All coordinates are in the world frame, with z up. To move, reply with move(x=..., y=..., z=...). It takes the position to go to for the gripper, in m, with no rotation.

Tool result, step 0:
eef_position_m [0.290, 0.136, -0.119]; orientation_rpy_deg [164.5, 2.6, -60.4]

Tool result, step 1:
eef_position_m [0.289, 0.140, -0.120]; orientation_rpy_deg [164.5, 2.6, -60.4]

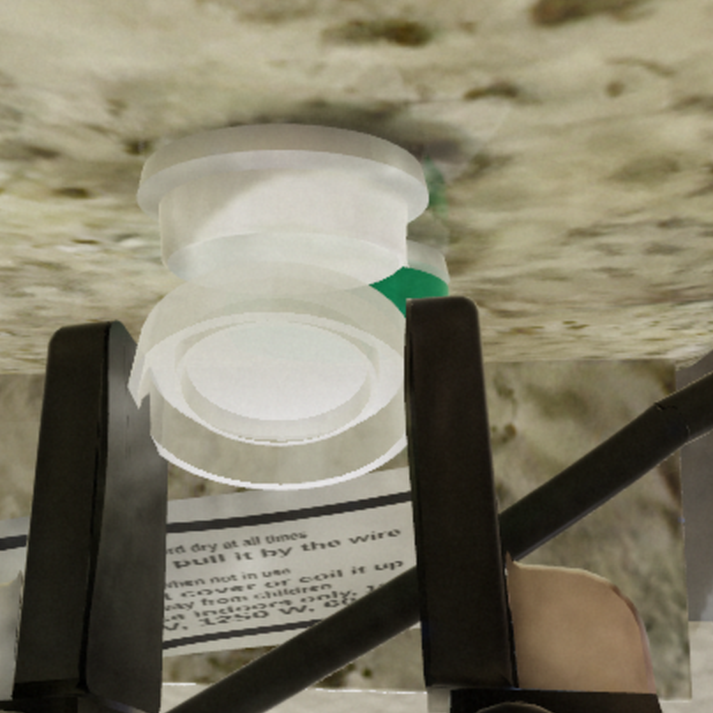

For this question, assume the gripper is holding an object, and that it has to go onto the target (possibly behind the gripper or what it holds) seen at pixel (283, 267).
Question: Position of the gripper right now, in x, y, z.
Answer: [0.289, 0.140, -0.120]

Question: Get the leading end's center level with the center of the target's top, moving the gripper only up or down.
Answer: move(x=0.289, y=0.140, z=-0.130)

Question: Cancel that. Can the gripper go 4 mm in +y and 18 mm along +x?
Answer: move(x=0.307, y=0.144, z=-0.120)
